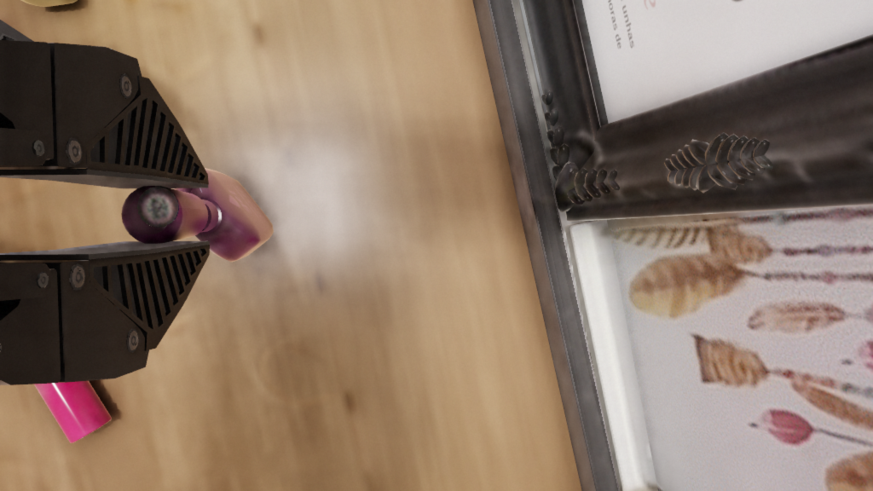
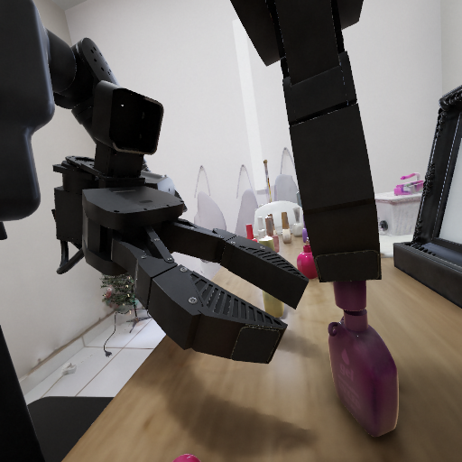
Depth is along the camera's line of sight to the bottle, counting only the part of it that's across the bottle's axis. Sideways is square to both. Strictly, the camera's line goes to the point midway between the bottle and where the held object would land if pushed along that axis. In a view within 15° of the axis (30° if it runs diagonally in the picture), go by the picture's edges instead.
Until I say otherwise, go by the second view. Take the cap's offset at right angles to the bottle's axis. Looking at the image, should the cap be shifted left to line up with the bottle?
No
